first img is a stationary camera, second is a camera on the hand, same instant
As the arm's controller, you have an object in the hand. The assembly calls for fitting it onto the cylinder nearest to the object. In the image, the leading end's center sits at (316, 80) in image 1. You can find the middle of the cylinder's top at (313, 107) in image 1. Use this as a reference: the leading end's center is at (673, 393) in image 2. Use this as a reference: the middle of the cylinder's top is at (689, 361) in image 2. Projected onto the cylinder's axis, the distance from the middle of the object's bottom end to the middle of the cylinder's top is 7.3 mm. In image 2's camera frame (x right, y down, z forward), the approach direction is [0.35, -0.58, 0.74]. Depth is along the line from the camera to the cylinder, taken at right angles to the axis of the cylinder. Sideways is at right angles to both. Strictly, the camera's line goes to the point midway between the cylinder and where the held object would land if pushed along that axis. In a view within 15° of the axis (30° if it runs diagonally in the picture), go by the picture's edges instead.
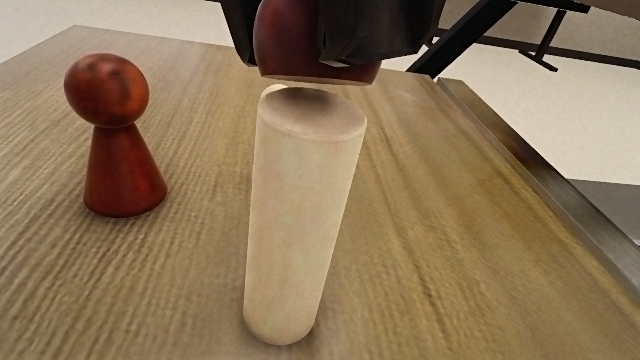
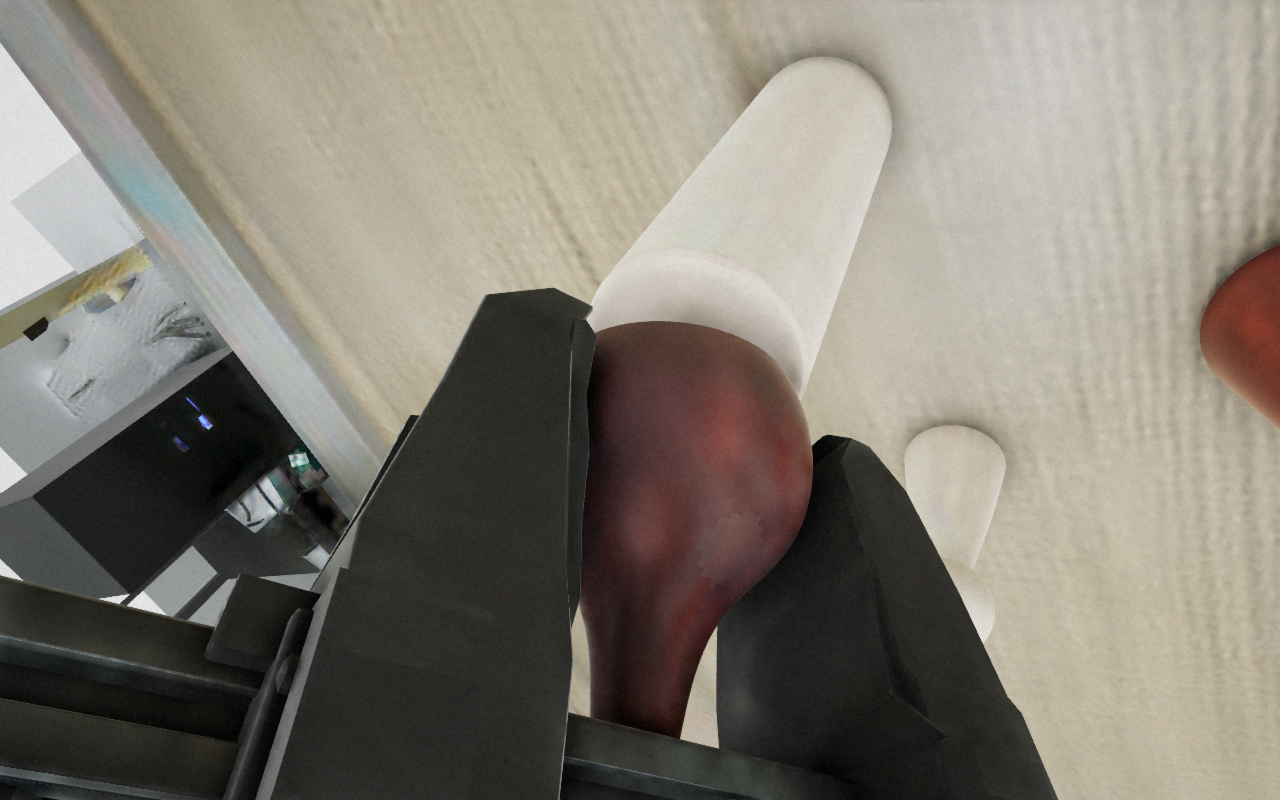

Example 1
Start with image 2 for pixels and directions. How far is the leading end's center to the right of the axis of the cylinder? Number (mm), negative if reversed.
0.3
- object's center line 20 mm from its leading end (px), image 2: (655, 553)
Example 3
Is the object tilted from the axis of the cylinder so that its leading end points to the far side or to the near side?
near side
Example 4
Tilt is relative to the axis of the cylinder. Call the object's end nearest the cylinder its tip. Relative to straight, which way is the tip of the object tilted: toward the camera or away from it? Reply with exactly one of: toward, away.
toward
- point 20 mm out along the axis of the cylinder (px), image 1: (327, 28)
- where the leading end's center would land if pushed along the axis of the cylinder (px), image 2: (692, 360)
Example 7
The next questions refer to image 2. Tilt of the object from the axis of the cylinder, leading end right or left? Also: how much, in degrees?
19° left
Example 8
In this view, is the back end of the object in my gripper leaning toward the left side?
No
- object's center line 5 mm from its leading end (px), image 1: (318, 60)
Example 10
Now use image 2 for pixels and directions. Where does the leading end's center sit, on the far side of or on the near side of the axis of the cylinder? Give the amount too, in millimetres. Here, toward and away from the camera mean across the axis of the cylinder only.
0.3 mm to the near side
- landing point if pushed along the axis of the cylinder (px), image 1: (312, 107)
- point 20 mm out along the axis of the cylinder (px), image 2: (632, 462)
